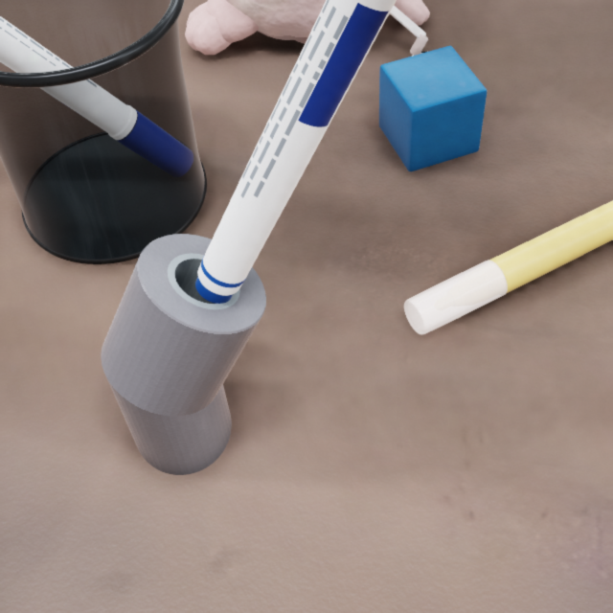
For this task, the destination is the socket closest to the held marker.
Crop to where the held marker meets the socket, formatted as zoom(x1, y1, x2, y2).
zoom(130, 170, 310, 350)
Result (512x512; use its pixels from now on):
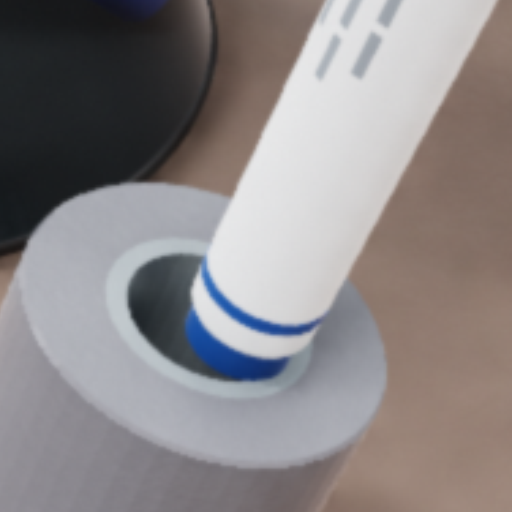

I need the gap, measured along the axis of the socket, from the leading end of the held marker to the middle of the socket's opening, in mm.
0.2 mm

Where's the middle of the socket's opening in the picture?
(210, 316)

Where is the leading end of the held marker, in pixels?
(236, 342)

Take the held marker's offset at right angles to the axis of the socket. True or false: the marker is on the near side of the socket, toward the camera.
True

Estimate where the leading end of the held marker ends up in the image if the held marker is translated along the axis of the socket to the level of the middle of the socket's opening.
(235, 343)

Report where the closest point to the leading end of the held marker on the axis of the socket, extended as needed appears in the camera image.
(211, 315)

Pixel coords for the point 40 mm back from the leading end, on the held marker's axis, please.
(382, 55)

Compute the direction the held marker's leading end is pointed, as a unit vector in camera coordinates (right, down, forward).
[-0.41, 0.65, 0.64]

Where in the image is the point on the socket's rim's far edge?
(235, 267)
